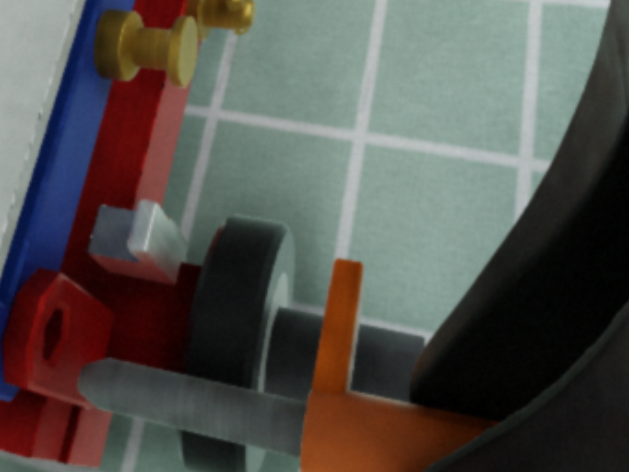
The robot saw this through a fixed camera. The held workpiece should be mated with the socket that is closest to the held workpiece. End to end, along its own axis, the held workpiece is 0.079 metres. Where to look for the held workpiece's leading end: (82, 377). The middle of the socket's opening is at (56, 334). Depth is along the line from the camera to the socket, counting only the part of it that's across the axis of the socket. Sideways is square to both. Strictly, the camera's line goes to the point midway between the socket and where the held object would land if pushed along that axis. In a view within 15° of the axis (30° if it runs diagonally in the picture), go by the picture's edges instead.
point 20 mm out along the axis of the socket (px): (169, 360)
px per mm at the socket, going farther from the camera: 2.1
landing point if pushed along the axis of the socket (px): (52, 370)
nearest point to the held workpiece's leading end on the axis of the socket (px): (86, 341)
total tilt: 2 degrees
